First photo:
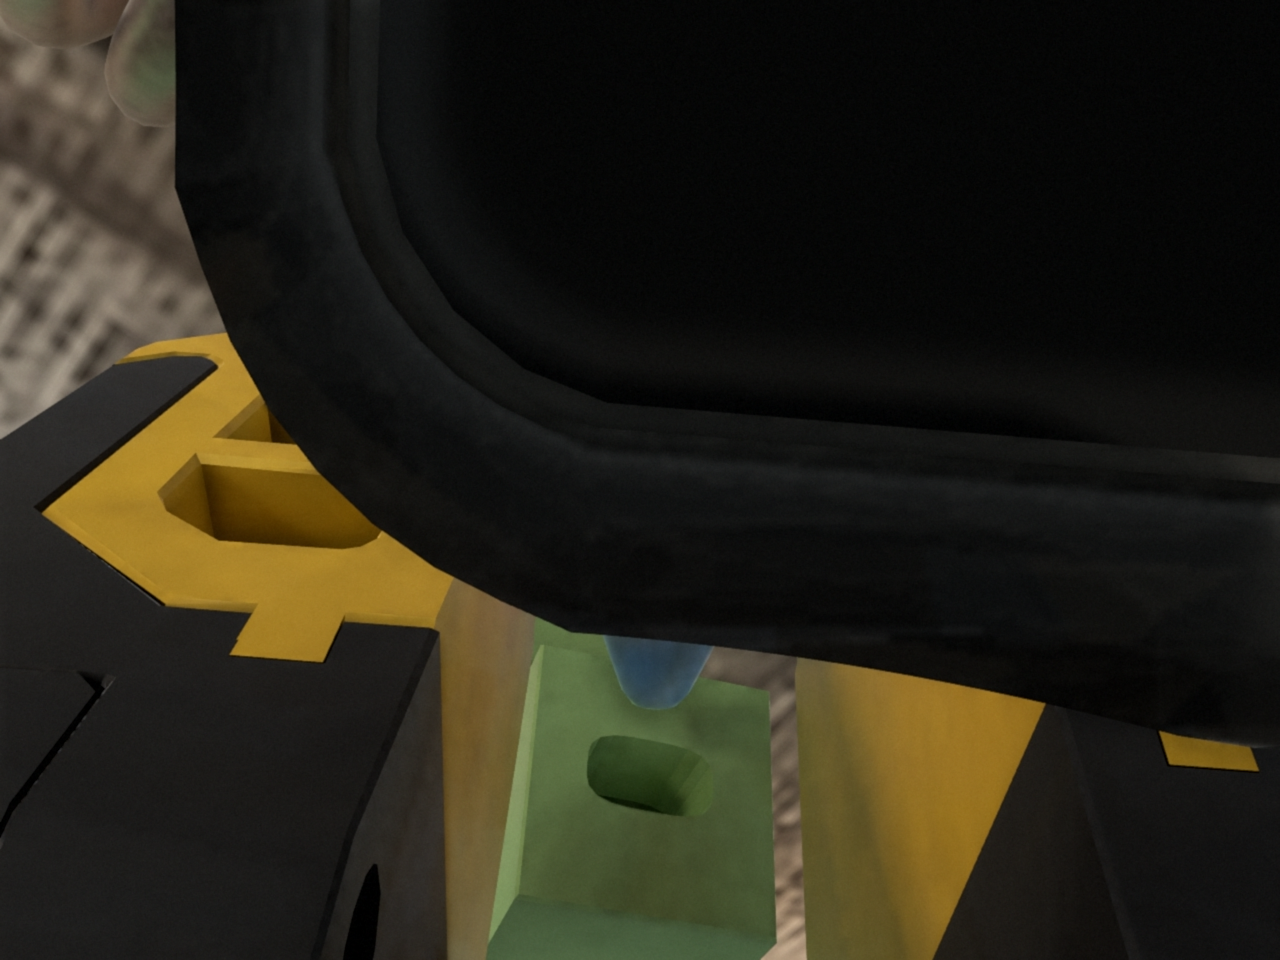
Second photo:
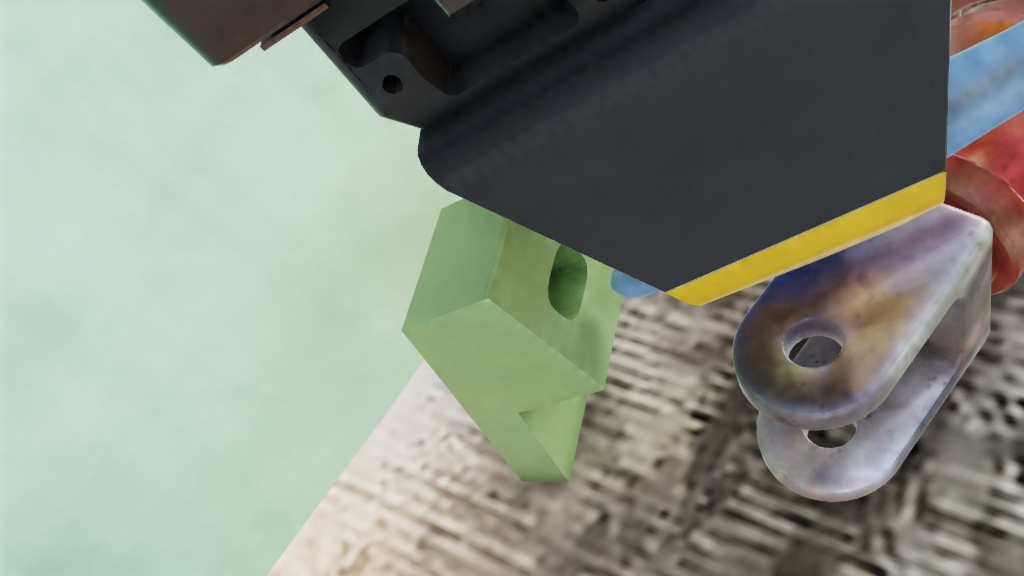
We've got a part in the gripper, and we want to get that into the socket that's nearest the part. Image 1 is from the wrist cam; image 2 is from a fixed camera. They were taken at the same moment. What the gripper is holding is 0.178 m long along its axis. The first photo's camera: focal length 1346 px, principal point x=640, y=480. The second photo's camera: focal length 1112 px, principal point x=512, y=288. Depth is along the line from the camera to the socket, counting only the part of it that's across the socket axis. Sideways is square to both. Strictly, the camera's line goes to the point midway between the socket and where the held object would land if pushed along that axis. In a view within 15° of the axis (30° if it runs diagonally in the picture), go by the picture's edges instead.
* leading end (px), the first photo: x=653, y=699
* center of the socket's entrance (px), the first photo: x=650, y=775
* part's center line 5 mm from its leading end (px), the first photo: x=656, y=671
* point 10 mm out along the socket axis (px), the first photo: x=681, y=728
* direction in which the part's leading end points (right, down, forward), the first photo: [-0.04, 0.70, 0.72]
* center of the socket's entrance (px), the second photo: x=568, y=280
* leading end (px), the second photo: x=612, y=287
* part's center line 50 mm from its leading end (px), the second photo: x=881, y=141
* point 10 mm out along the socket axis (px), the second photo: x=612, y=264
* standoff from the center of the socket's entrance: 4 mm
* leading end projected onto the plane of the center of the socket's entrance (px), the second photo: x=593, y=294
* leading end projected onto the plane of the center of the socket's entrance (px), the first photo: x=641, y=721
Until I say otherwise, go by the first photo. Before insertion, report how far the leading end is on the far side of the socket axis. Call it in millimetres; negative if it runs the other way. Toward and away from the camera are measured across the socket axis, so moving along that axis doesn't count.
5
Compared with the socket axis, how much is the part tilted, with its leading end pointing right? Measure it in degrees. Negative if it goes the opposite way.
15
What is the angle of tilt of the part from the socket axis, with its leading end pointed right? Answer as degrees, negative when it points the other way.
15
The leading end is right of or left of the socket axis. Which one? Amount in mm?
left, 4 mm
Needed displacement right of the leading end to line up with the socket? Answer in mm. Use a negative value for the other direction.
4
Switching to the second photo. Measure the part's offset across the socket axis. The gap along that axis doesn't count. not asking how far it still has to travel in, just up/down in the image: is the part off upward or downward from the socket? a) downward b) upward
a
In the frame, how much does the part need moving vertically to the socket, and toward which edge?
4 mm, toward the top edge
